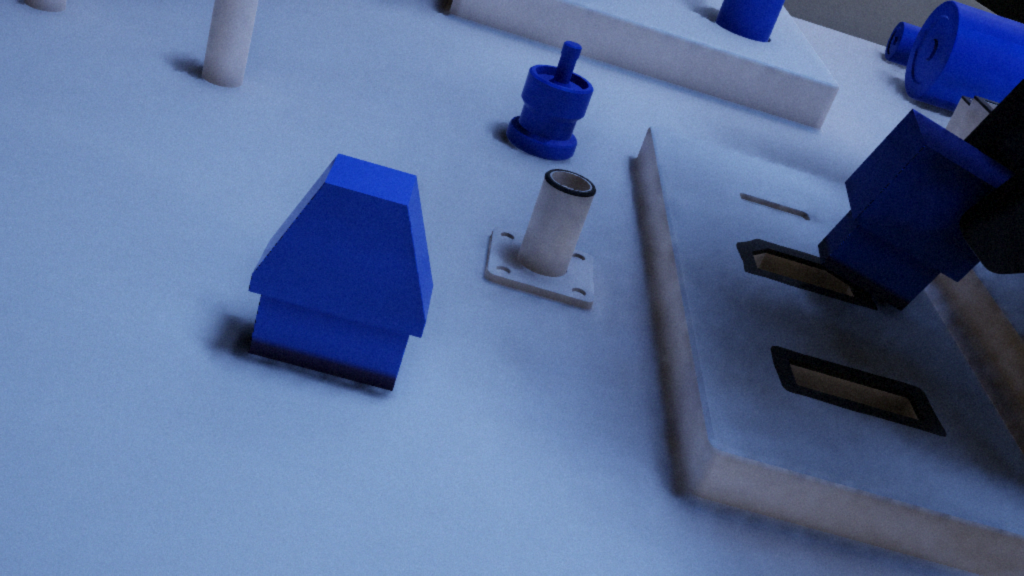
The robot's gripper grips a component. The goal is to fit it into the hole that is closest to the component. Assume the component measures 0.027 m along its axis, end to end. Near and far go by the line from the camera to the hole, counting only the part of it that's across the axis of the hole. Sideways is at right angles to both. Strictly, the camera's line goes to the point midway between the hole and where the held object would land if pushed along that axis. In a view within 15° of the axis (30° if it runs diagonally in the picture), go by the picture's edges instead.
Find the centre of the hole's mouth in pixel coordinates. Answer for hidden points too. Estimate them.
(803, 270)
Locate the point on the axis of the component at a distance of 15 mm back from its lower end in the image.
(920, 211)
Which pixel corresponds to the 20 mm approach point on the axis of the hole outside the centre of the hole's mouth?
(853, 166)
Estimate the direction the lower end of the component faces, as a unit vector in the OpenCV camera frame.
[-0.49, 0.67, 0.56]
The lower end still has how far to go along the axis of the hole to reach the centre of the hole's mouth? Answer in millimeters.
3.0 mm
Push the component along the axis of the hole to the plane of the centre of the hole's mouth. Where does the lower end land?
(850, 289)
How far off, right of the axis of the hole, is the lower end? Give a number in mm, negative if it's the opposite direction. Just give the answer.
8.5
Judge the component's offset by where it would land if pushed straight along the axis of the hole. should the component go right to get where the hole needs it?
no
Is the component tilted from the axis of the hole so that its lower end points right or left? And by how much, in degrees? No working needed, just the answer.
16° left
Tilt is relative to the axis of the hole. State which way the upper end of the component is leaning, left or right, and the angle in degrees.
Right, 16 degrees
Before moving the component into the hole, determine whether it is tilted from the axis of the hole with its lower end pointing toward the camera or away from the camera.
away
